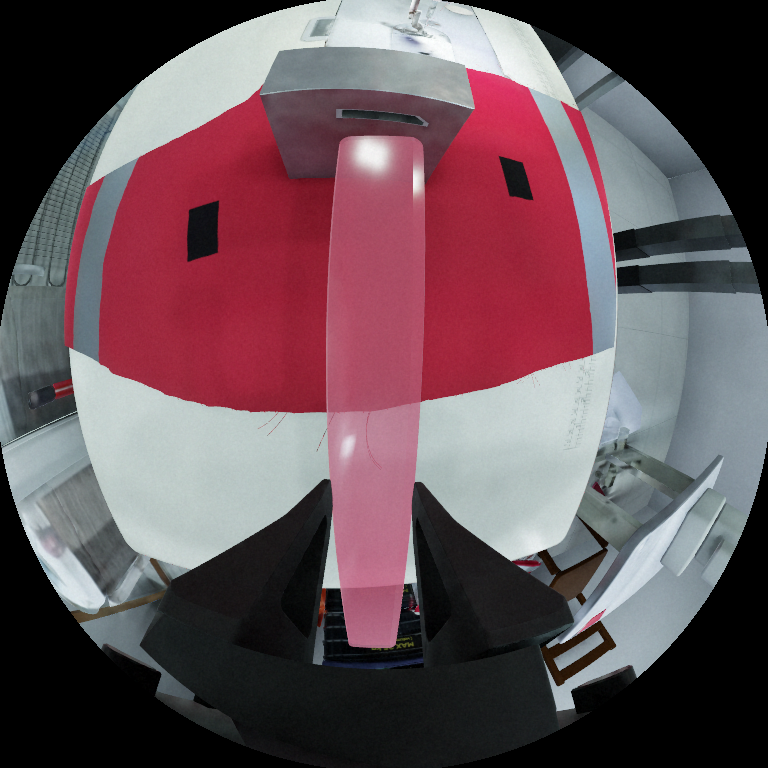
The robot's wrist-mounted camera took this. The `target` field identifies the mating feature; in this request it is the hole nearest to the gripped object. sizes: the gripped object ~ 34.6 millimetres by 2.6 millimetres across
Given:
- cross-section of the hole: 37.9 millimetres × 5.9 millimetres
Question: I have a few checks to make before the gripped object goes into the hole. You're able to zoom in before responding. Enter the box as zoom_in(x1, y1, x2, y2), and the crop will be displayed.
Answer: zoom_in(170, 60, 560, 450)
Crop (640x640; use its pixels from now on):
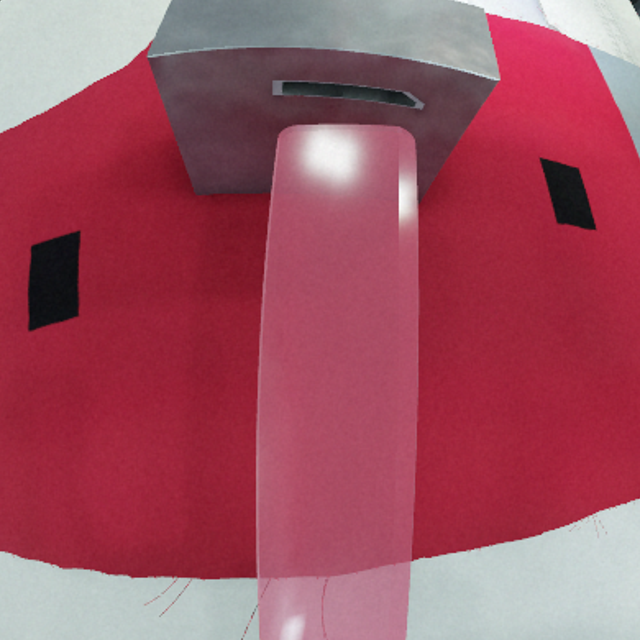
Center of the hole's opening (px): [350, 91]
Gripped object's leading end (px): [347, 127]
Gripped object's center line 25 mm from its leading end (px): [344, 198]
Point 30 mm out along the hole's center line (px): [347, 165]
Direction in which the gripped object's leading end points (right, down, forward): [0.03, -0.98, -0.18]
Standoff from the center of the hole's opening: 18.3 mm
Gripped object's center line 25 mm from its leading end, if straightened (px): [344, 199]
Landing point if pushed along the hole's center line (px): [349, 84]
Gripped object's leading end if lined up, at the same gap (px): [348, 134]
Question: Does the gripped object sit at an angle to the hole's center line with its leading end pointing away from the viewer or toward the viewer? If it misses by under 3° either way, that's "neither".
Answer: neither
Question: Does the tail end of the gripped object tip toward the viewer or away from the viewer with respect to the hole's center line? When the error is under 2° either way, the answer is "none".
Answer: none
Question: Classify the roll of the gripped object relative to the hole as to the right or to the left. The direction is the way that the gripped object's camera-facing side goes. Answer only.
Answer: Left
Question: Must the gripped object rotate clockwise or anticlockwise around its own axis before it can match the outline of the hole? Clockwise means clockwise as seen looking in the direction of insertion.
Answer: Clockwise
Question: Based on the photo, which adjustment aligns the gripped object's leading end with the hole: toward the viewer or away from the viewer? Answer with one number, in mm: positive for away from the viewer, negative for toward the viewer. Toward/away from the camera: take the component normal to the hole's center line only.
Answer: 3.2
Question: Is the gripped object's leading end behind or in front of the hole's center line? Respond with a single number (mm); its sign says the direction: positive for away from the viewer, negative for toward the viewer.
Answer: -3.2
